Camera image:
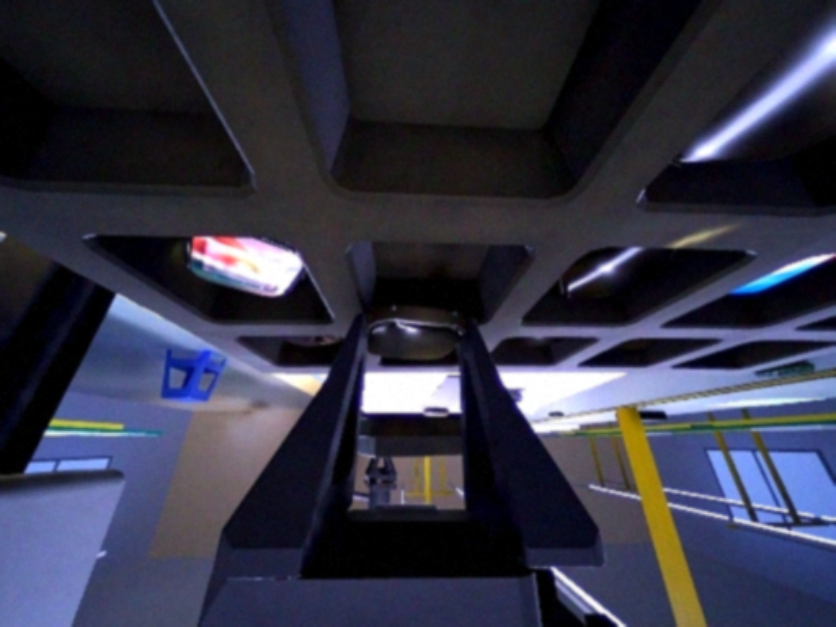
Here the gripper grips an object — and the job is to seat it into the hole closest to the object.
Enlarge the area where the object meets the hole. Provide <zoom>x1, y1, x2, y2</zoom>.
<zoom>280, 40, 670, 430</zoom>
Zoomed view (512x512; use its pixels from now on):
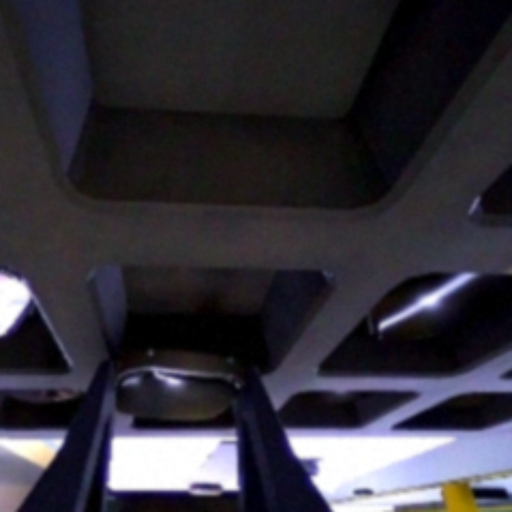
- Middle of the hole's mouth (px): (202, 335)
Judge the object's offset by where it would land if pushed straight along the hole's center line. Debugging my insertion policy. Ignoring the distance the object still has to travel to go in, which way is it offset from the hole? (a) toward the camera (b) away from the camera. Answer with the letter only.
b
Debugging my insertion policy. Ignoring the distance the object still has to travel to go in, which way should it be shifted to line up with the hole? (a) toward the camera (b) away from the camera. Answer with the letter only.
a
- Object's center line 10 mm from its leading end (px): (174, 396)
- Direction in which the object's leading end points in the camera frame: [0.02, -0.91, 0.41]
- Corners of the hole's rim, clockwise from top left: (83, 264), (346, 272), (270, 376), (114, 374)
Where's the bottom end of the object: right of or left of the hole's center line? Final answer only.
Left
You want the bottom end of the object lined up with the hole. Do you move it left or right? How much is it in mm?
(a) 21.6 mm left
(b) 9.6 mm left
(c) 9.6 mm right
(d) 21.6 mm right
c
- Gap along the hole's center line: 2.8 mm
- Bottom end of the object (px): (174, 370)
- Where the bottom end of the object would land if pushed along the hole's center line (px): (174, 363)
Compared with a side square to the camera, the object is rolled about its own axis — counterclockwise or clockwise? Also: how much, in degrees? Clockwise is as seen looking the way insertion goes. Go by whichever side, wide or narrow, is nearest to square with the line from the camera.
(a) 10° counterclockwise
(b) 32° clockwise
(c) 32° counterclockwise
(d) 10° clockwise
d
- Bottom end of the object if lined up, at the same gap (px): (203, 343)
